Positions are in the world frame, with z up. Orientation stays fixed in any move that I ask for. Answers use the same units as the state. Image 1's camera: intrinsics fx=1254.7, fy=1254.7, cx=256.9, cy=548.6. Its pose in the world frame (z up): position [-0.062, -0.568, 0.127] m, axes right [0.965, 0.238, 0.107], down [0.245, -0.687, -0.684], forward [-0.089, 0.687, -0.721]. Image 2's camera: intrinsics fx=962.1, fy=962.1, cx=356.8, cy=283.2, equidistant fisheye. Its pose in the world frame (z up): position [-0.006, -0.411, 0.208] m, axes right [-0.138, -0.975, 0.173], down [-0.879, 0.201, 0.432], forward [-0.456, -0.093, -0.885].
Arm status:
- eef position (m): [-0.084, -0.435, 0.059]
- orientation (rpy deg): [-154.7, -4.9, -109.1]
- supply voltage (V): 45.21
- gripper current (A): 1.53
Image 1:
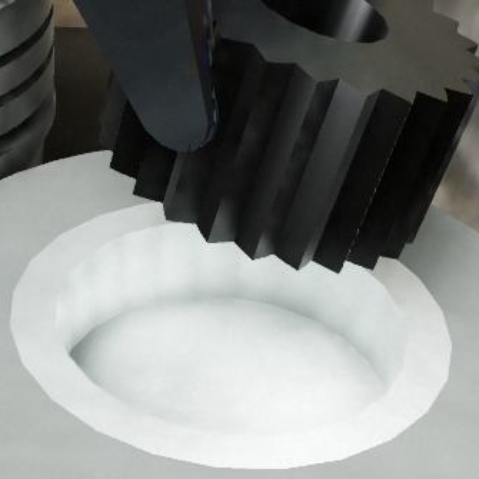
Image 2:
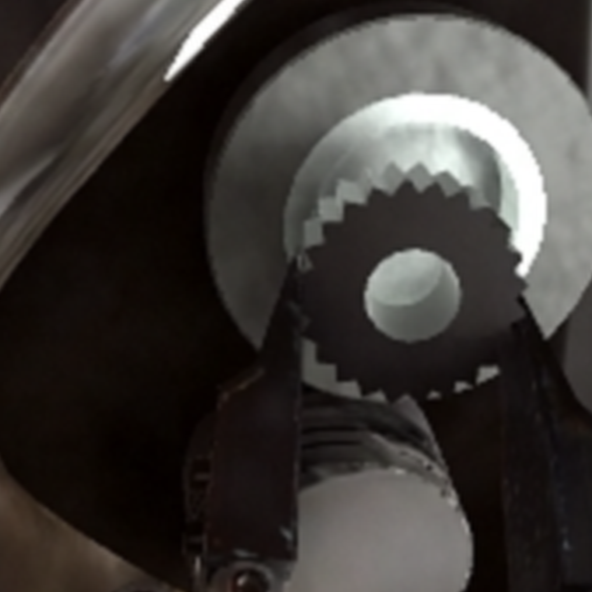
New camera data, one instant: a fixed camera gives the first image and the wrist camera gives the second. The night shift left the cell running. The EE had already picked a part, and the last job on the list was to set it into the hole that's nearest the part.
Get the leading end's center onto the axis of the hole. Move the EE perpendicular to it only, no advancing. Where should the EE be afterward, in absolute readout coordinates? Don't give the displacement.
[-0.084, -0.442, 0.059]

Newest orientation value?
[-154.7, -4.9, -109.1]
